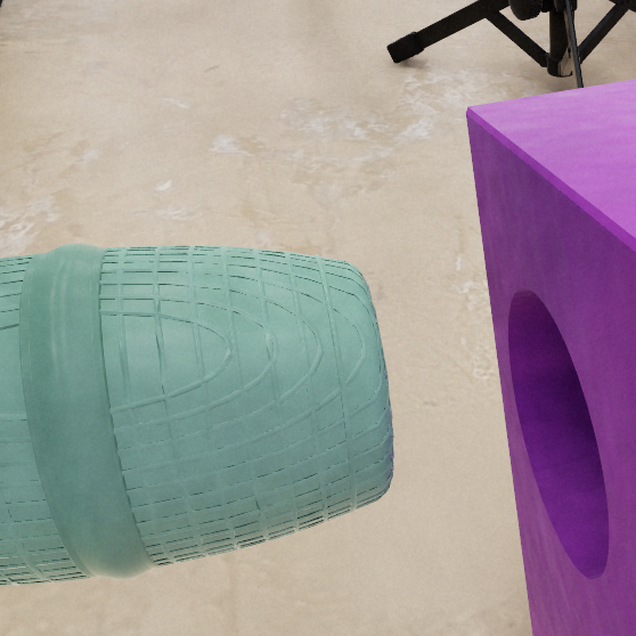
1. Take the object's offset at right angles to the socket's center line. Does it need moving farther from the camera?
Yes.
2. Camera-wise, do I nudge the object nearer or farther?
farther
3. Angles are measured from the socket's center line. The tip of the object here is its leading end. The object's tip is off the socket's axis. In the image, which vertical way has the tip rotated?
Down
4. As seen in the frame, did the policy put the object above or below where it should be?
Above
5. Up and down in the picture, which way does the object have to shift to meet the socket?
Down
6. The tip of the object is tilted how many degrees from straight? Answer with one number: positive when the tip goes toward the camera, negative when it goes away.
-4.2°
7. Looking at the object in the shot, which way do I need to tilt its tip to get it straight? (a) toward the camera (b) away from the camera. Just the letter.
a
